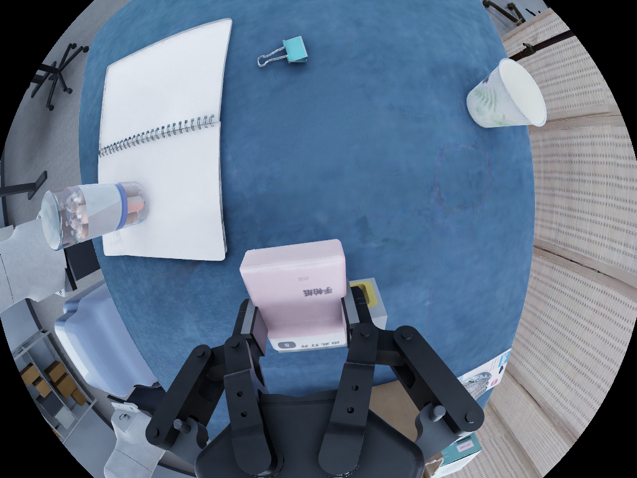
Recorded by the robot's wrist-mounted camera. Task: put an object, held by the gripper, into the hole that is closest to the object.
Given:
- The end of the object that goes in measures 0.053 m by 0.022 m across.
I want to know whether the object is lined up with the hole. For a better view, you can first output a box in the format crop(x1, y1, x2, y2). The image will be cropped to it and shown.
crop(140, 210, 400, 470)
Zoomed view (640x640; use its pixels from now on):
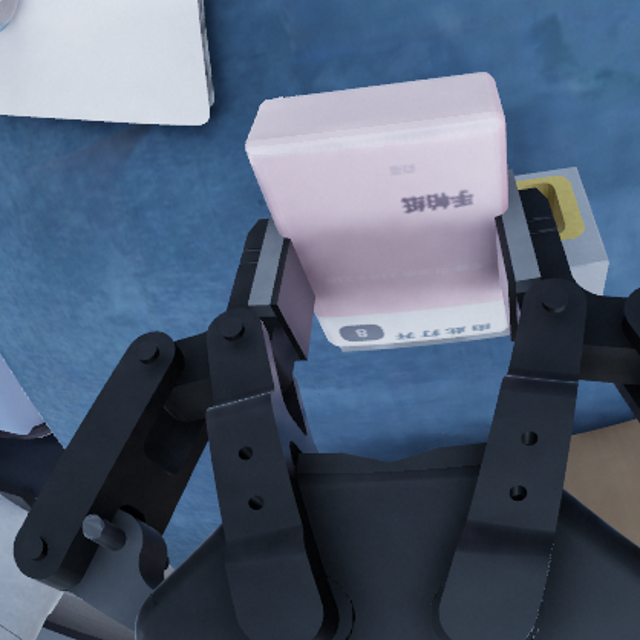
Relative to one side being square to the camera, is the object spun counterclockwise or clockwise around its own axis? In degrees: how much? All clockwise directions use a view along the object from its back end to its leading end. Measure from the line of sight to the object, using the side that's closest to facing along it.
Clockwise, 10 deg
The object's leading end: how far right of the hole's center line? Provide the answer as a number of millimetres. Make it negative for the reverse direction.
-23.9
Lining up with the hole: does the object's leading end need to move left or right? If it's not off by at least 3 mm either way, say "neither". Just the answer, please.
Right
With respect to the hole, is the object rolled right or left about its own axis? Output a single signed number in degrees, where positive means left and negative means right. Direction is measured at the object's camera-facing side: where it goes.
0
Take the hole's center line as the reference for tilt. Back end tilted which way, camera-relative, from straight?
Away from the camera.
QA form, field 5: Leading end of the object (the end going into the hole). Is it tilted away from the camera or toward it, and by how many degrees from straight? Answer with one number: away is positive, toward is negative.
-5°
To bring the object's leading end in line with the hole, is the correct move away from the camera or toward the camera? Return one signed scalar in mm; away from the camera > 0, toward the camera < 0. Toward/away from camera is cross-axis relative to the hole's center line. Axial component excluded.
34.9
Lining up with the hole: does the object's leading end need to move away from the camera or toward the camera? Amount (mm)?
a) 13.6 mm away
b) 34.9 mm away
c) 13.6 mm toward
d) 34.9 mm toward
b
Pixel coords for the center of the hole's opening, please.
[480, 217]
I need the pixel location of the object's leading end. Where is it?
[419, 315]
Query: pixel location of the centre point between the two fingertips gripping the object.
[398, 223]
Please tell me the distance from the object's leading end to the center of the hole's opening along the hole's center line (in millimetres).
1.2 mm
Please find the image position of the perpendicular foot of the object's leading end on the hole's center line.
[479, 215]
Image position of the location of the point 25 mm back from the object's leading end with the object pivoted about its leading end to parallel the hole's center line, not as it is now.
[406, 267]
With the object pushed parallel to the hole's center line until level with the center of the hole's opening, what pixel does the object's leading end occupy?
[419, 317]
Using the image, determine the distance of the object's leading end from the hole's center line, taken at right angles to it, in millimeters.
42.3 mm
